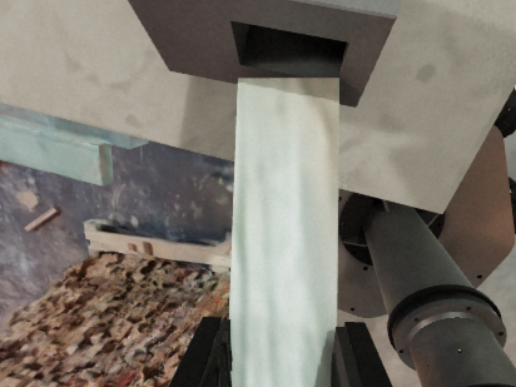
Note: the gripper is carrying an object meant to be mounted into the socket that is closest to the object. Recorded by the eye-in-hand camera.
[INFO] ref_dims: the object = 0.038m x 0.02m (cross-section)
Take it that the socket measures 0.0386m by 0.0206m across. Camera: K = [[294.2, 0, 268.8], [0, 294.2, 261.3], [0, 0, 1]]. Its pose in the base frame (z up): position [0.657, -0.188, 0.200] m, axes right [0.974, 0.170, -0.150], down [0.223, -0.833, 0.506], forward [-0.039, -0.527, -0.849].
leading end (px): (287, 94)
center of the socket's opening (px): (288, 54)
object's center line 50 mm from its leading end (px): (284, 215)
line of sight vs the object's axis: 56 degrees
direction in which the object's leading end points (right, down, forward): [0.03, -1.00, 0.07]
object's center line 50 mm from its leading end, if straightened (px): (260, 214)
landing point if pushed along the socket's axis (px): (290, 84)
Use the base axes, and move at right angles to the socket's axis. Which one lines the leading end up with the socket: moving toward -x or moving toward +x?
-x
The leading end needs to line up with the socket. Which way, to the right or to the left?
left
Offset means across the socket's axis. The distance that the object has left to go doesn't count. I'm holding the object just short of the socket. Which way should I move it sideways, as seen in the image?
Left.
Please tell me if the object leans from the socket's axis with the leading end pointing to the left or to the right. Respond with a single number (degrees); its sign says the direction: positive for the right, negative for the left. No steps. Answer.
-11
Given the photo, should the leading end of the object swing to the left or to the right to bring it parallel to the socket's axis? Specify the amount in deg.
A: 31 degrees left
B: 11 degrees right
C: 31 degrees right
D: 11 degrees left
B
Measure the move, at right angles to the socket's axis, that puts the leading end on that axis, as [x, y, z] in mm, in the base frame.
[-1.1, 8.7, 13.9]
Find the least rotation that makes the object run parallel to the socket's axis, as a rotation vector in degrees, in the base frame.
[4, -6, -10]
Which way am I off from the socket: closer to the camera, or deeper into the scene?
Deeper into the scene.
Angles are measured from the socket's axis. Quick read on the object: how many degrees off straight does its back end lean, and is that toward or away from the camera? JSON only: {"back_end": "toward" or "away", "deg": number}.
{"back_end": "toward", "deg": 5}
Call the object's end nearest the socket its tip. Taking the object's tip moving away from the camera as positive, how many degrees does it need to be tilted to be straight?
-5°
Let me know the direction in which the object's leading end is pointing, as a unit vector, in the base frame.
[-0.20, 0.80, -0.57]
